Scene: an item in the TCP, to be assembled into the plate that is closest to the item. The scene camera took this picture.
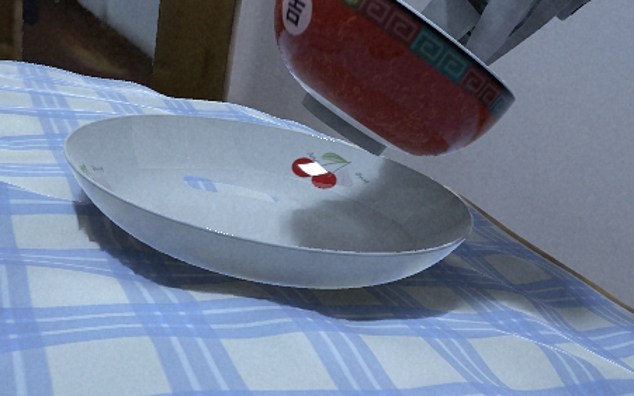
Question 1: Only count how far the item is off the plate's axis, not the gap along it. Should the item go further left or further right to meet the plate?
left

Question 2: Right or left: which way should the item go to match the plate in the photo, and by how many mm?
Left, 24.2 mm

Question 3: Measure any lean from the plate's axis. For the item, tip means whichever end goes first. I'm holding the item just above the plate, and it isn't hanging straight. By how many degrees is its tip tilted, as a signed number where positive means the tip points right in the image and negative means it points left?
-22°

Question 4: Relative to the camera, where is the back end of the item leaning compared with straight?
Away from the camera
